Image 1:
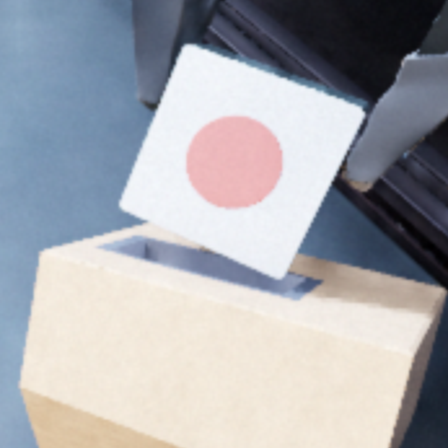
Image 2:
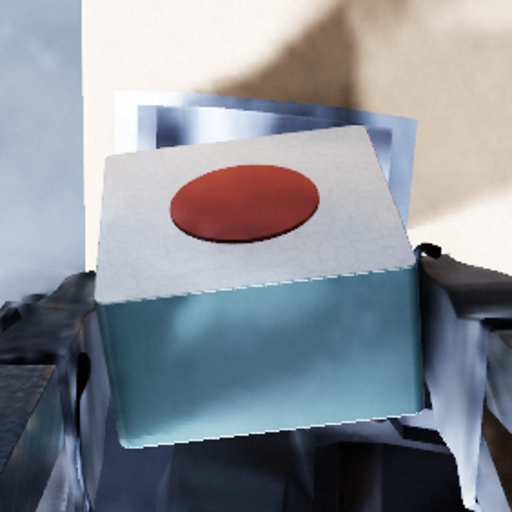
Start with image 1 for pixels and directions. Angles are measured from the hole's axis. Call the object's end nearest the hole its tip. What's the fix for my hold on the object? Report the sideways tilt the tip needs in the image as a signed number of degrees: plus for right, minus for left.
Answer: 11.7°
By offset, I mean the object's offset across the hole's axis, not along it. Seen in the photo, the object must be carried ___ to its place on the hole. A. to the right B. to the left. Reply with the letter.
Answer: A
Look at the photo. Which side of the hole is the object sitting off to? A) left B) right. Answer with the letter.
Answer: A
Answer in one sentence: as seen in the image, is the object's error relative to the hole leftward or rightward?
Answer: Its error is leftward.
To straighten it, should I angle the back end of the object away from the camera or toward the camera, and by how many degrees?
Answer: Away from the camera, 5.2 degrees
